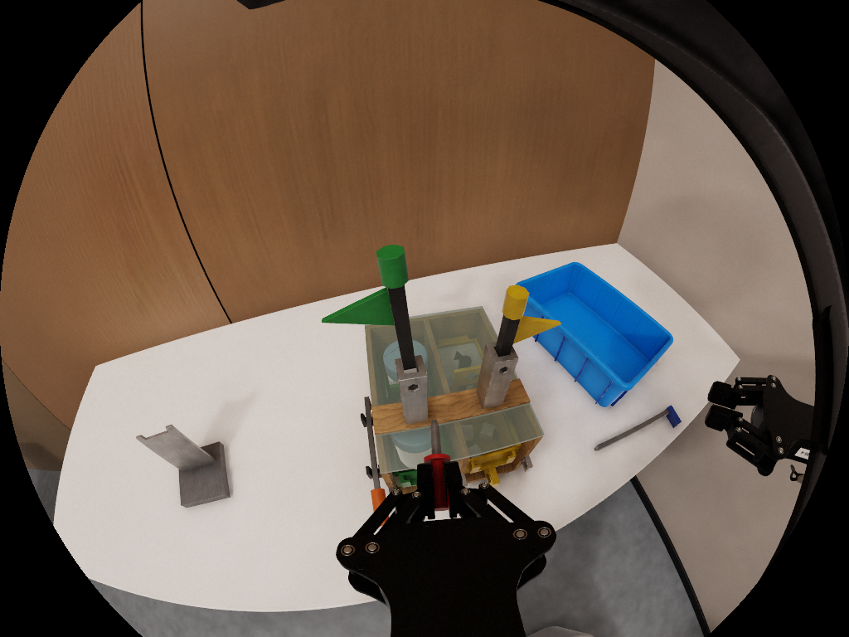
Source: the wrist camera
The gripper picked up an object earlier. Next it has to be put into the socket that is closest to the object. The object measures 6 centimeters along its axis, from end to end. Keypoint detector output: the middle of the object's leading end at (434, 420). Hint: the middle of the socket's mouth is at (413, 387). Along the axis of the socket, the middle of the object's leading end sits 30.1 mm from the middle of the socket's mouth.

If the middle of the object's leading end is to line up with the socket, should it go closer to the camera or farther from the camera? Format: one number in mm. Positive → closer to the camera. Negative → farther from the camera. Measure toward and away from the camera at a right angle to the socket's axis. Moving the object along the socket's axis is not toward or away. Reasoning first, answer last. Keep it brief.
Leading end at (434, 420), socket at (413, 387)
Gap along the axis ≈ 30.1 mm
Pushed straight in, it lands at (425, 384)
Its miss has a component of 1.3 px closer to the camera
Scale that way ≈ 0.76 px/mm
Offset = 1.3 / 0.76 = 1.7 mm
So: -1.7

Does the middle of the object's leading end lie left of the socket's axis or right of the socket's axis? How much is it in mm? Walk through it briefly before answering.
Leading end at (434, 420), socket at (413, 387)
Gap along the axis ≈ 30.1 mm
Pushed straight in, it lands at (425, 384)
Its miss has a component of 12.2 px right
Scale that way ≈ 1.39 px/mm
Offset = 12.2 / 1.39 = 8.8 mm
So: Right, 8.8 mm

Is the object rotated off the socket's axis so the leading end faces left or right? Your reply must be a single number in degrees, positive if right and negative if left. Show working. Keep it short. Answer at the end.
Leading end at (434, 420)
50 mm back along its center line: (439, 493)
If it were straight, that would be at (452, 491)
The difference has a component of 13.0 px left
At about 1.73 px/mm, that's 13.0 / 1.73 = 7.5 mm
Its back end leans asin(7.5 / 50) = 9° that way, so its leading end points right
So: +9
